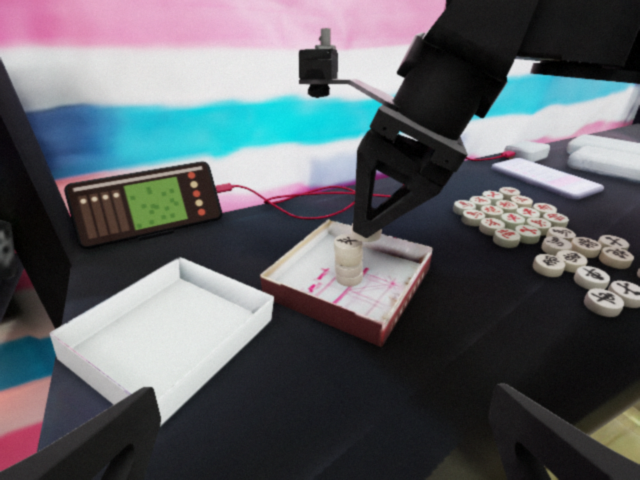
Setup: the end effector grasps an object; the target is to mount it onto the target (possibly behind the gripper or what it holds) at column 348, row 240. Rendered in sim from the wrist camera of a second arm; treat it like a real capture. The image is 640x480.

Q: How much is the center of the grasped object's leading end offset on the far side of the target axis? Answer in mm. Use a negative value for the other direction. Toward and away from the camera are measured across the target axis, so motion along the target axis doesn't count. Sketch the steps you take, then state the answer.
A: Lower end at (365, 235), target at (348, 240)
Gap along the axis ≈ 7.9 mm
Pushed straight on, it lands at (365, 243)
Its miss has a component of 1.9 px towards the camera
Scale that way ≈ 0.58 px/mm
Offset = 1.9 / 0.58 = 3.3 mm
=> -3.3
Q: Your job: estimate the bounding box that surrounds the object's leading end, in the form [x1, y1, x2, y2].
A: [351, 229, 380, 242]
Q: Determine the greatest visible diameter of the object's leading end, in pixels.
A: 30 px
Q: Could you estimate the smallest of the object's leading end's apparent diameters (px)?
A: 12 px
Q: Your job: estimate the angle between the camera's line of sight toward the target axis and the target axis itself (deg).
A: 58 degrees
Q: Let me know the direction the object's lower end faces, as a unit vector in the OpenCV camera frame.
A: [-0.01, 0.90, 0.43]
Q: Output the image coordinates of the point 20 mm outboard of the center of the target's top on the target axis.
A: (348, 221)
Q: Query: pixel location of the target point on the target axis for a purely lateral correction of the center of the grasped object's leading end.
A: (348, 233)
